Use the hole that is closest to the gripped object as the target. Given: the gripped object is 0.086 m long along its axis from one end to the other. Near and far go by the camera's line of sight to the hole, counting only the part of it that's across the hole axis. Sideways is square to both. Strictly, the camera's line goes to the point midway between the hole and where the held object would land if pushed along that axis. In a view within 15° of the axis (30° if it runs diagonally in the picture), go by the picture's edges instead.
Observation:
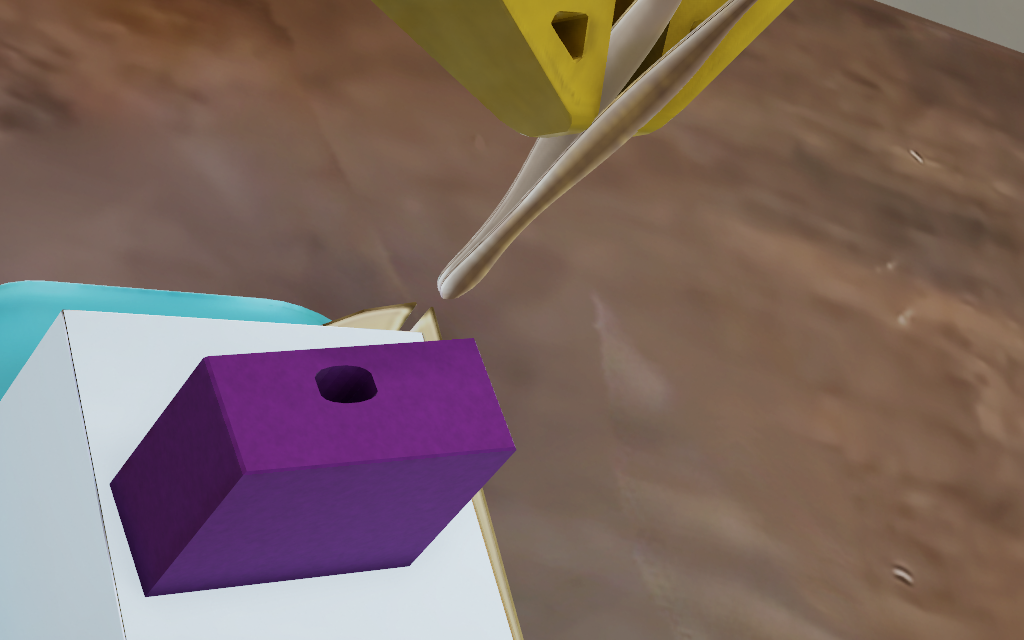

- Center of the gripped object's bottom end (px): (447, 292)
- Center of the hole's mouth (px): (346, 384)
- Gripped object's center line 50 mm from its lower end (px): (627, 82)
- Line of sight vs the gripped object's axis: 44°
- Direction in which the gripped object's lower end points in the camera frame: [-0.47, 0.52, 0.71]
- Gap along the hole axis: 25.5 mm
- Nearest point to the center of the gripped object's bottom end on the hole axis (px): (423, 289)
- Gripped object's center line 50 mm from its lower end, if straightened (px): (620, 83)
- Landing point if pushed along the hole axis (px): (369, 385)
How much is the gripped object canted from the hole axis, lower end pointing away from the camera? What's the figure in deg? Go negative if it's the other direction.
-1
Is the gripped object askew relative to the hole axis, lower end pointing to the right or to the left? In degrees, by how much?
Left, 1°
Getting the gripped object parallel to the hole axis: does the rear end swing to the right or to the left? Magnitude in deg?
Left, 1°
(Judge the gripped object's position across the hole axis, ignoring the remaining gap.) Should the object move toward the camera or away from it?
toward
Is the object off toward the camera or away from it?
away
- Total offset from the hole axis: 3.8 mm
